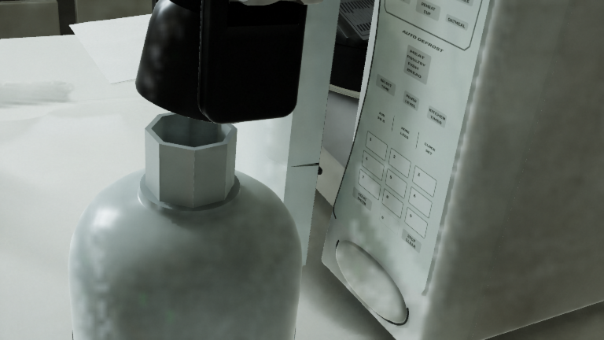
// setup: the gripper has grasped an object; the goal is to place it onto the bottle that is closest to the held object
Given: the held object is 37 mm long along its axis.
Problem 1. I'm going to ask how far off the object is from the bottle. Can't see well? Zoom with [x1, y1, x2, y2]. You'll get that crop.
[110, 50, 280, 220]
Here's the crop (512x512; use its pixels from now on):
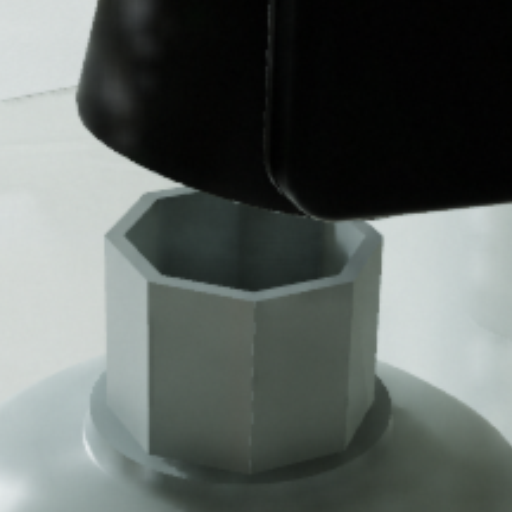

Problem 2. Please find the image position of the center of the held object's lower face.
(248, 156)

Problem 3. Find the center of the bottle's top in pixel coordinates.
(246, 235)

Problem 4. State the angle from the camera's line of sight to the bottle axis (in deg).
63 degrees

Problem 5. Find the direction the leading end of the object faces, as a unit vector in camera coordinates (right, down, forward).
[-0.31, 0.89, 0.33]

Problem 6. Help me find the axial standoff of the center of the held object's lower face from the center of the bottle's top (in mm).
9 mm

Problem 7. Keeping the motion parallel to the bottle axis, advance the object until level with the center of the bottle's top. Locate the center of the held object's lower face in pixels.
(245, 254)

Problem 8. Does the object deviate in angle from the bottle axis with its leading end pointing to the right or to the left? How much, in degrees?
Left, 13 degrees

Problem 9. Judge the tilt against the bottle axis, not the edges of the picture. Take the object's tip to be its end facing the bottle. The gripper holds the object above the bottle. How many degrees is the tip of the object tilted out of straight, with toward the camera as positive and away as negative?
+8°

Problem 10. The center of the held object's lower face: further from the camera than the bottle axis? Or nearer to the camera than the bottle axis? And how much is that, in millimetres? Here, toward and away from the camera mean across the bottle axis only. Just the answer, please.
Nearer, 3 mm

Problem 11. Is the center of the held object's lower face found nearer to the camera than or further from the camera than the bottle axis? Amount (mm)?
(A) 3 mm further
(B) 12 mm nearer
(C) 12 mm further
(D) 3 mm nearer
D
